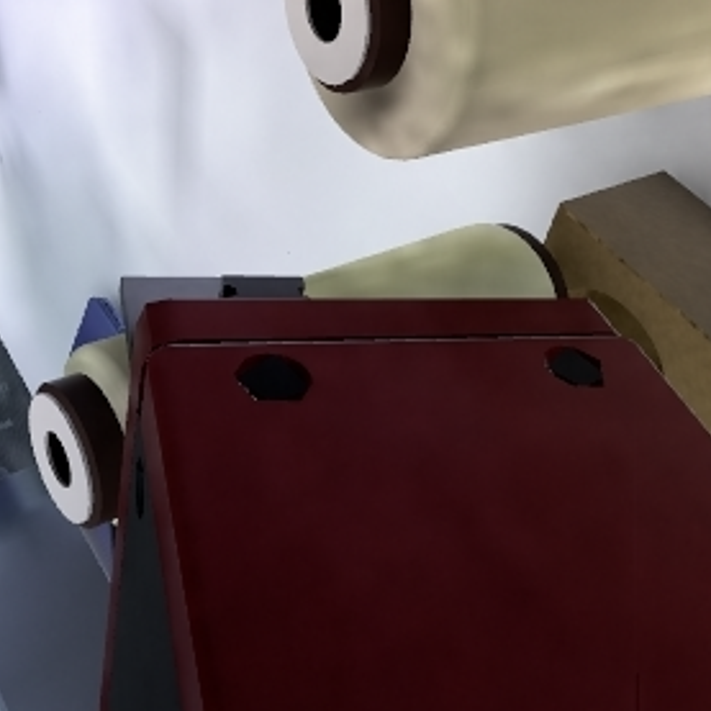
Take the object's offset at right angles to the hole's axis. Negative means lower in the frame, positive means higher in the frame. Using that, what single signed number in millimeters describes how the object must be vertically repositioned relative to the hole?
-26 mm
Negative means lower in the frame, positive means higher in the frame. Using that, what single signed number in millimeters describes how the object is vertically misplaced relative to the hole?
+26 mm
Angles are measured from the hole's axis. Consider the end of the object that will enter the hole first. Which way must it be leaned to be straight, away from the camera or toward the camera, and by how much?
Toward the camera, 7°
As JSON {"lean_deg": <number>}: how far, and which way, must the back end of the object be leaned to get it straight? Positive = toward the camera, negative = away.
{"lean_deg": -7}
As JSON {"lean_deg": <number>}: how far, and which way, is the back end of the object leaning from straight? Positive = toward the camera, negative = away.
{"lean_deg": 7}
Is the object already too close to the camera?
No
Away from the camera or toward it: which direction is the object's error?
Away from the camera.
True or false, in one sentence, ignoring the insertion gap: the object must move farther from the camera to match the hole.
False, it must not move farther from the camera.
